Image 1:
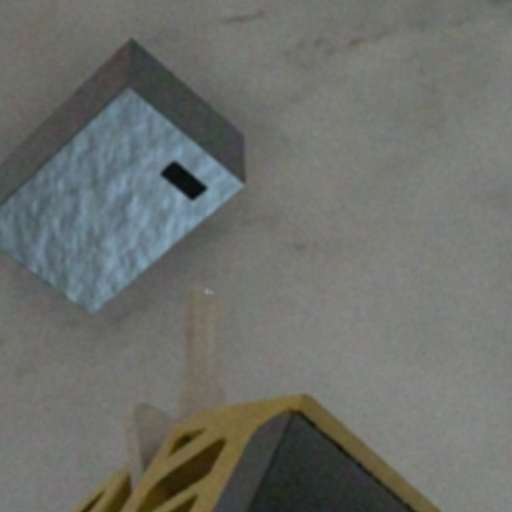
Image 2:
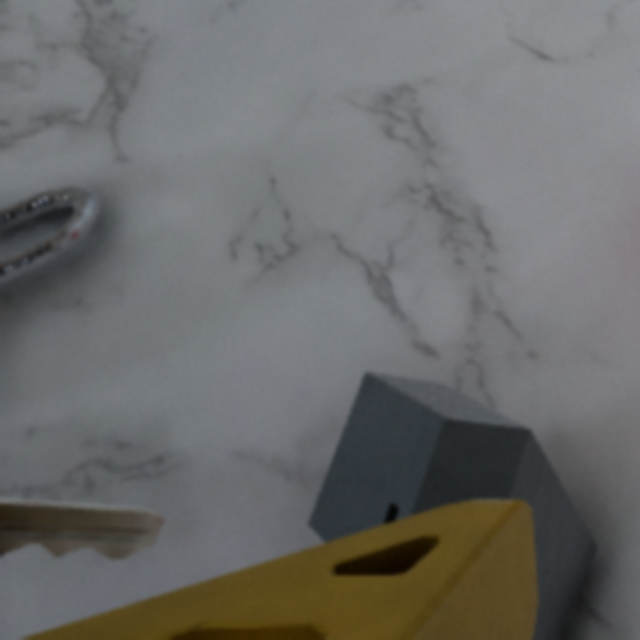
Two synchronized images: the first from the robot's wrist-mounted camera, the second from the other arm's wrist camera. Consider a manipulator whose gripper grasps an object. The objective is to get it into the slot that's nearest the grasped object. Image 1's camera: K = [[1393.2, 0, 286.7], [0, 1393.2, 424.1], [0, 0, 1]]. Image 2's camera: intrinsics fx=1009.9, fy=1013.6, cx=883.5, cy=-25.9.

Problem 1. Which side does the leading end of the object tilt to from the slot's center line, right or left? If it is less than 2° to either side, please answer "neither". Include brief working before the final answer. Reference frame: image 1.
Leading end at (202, 290)
20 mm back along its center line: (204, 385)
If it were straight, that would be at (201, 387)
The difference has a component of 2.3 px right
At about 7.93 px/mm, that's 2.3 / 7.93 = 0.3 mm
Its back end leans asin(0.3 / 20) = 1° that way, so its leading end points left
Final answer: neither
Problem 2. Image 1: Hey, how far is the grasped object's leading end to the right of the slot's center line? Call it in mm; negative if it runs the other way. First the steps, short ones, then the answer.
Leading end at (202, 290), slot at (183, 181)
Gap along the axis ≈ 30.5 mm
Pushed straight in, it lands at (203, 167)
Its miss has a component of 19.1 px right
Scale that way ≈ 6.54 px/mm
Offset = 19.1 / 6.54 = 2.9 mm
Final answer: +2.9
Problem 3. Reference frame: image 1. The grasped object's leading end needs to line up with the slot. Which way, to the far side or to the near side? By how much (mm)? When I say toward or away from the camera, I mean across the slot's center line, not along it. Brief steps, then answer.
Image 1: leading end at (202, 290), slot at (183, 181)
Image 2: leading end at (158, 531), slot at (385, 531)
Let g be the gap along the axis, d the offset away from image 1's camera, and s the offset to the right in image 1
s ≈ 2.9 mm
In image 1 it looks 14.6 mm out along the axis: 0.55 g + 0.83 d - 0.01 s = 14.6
In image 2 it looks 26.4 mm out along the axis: 0.92 g + 0.35 d - 0.19 s = 26.4
Solving: g = 30.2 mm, d = -2.4 mm
Final answer: far side, 2.4 mm
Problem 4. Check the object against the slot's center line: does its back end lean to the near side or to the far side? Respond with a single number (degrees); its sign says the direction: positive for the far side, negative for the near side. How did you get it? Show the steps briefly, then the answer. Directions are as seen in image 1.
Leading end at (202, 290)
20 mm back along its center line: (204, 385)
If it were straight, that would be at (201, 387)
The difference has a component of 1.7 px to the near side
At about 5.91 px/mm, that's 1.7 / 5.91 = 0.3 mm
Its back end leans asin(0.3 / 20) = 1° that way, so its leading end points to the far side
Final answer: -1
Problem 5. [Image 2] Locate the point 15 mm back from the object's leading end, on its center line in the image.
(16, 526)
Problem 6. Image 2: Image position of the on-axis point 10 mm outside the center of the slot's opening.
(316, 528)
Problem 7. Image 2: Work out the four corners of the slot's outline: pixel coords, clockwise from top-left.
(391, 501), (399, 508), (380, 563), (372, 555)
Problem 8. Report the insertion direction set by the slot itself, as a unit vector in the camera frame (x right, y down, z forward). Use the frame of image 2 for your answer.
[0.68, 0.39, 0.62]
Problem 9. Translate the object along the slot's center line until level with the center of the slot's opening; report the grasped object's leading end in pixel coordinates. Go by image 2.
(393, 543)
